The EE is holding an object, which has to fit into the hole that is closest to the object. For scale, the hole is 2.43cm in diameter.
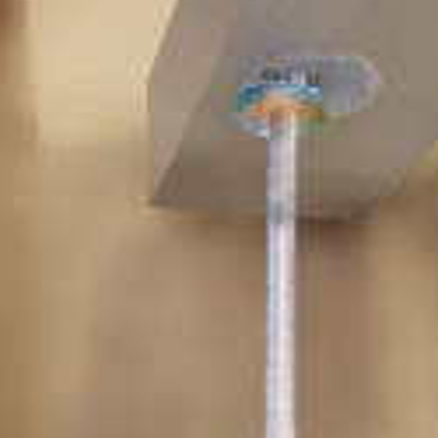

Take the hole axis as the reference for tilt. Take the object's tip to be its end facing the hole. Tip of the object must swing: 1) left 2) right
1

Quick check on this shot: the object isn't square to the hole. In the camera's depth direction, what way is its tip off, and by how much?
Away from the camera, 1.9°

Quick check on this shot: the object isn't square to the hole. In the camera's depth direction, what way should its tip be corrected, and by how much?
Toward the camera, 1.9°

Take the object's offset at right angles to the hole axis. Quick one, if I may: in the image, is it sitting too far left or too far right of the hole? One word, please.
left

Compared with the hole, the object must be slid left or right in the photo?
Right

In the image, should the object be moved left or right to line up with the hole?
Right
